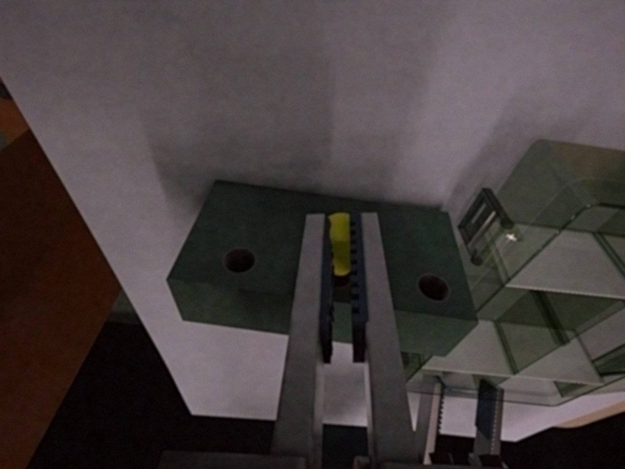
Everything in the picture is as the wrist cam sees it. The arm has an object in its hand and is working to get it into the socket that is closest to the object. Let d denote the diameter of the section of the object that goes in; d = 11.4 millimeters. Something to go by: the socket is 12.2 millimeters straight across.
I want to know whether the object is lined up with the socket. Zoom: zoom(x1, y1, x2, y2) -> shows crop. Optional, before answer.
zoom(280, 210, 390, 320)
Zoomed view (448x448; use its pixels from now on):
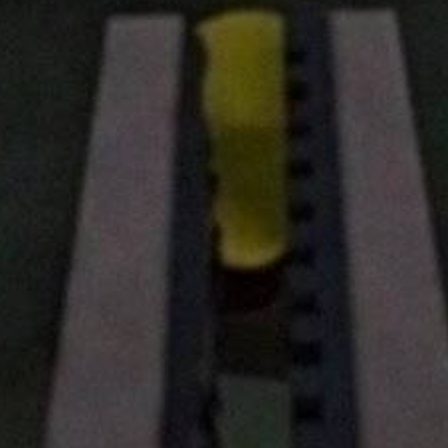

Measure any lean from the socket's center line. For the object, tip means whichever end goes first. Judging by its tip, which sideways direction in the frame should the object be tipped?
Left

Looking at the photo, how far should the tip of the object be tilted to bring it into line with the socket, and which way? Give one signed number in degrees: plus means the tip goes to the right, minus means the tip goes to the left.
-7.1°

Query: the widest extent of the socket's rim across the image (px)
126 px

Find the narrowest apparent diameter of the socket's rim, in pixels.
100 px

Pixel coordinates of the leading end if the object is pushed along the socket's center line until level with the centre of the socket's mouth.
x=237, y=260

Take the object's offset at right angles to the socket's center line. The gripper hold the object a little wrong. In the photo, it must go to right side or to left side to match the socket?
Left side

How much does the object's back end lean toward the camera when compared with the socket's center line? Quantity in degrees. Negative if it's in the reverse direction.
3.7

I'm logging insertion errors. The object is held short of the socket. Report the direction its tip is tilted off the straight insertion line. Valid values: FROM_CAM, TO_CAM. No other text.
FROM_CAM

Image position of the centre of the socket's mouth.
x=231, y=260

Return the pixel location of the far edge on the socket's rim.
x=243, y=213

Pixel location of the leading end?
x=243, y=236

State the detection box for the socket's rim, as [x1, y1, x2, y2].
[169, 210, 292, 313]
